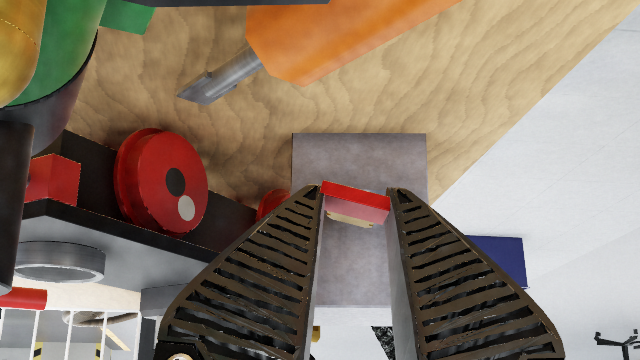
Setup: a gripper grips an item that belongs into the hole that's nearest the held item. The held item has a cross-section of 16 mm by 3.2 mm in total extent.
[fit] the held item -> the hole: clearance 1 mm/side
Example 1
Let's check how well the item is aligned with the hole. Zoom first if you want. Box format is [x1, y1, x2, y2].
[270, 140, 420, 290]
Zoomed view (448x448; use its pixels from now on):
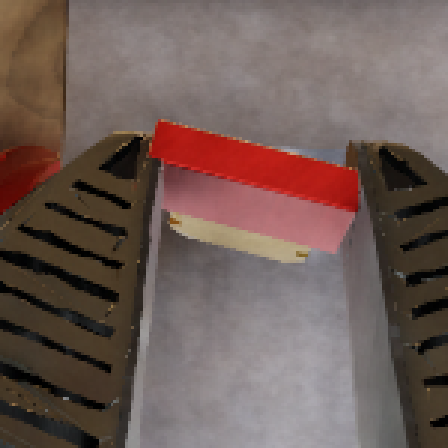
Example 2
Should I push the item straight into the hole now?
No. Swing the item's back end 2.2° left and 5.1° away from the camera, pivoting on its leading end. Twist it 13.9° counterclockwise, as seen from its back end. Shift the item 1.0 mm right and 8.8 mm away from the camera. Then slide it straight in.
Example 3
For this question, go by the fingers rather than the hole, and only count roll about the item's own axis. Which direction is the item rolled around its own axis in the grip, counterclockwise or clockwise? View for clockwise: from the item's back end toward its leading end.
Clockwise
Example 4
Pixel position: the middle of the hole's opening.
(255, 174)
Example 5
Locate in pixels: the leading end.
(238, 236)
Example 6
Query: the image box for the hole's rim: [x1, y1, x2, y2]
[156, 147, 354, 202]
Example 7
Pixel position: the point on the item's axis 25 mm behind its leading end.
(255, 174)
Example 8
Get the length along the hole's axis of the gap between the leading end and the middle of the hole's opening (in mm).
9.7 mm
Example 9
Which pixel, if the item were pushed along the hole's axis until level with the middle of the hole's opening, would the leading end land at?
(236, 266)
